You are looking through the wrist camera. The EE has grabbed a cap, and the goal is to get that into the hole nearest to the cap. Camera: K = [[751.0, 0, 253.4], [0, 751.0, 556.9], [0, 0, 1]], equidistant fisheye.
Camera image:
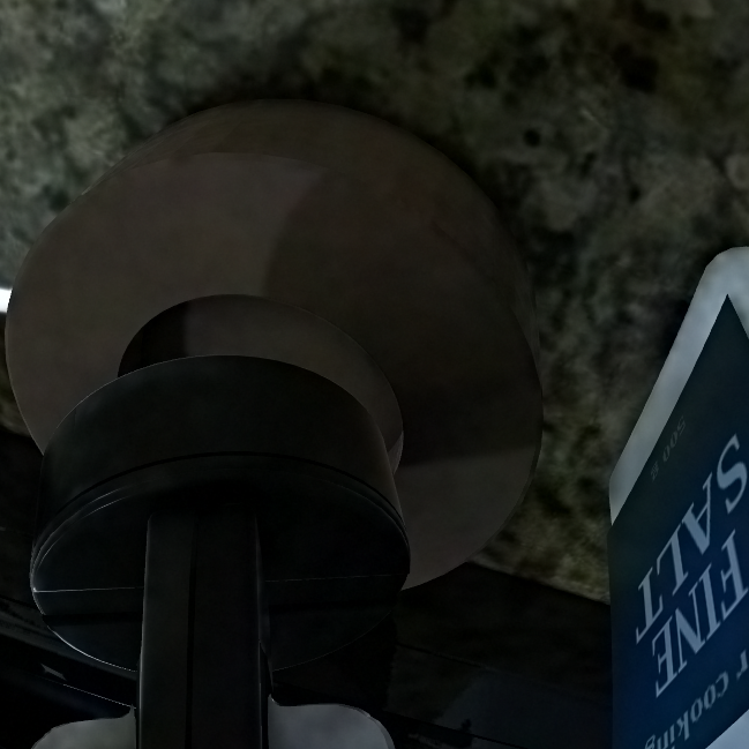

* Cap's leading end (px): (214, 483)
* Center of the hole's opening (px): (254, 424)
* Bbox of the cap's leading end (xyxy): [41, 351, 385, 575]
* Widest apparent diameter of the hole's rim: 296 px
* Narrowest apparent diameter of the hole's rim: 220 px
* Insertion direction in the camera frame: [0.26, -0.74, 0.62]
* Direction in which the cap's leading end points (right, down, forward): [-0.09, -0.83, 0.55]
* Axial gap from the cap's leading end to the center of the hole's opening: 24.2 mm
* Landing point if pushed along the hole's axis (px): (254, 393)

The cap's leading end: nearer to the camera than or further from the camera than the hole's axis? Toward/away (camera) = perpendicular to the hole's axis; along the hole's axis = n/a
Nearer

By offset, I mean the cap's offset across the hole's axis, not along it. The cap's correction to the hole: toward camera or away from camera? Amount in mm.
Away from camera, 7.1 mm.

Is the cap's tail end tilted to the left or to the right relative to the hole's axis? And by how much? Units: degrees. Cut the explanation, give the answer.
Right, 21.1 degrees

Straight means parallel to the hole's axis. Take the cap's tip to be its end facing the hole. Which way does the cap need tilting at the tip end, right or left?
Right

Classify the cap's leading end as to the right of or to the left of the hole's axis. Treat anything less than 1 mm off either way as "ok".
Left

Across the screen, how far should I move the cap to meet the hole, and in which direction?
2.4 mm to the right
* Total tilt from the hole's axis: 21.1 degrees
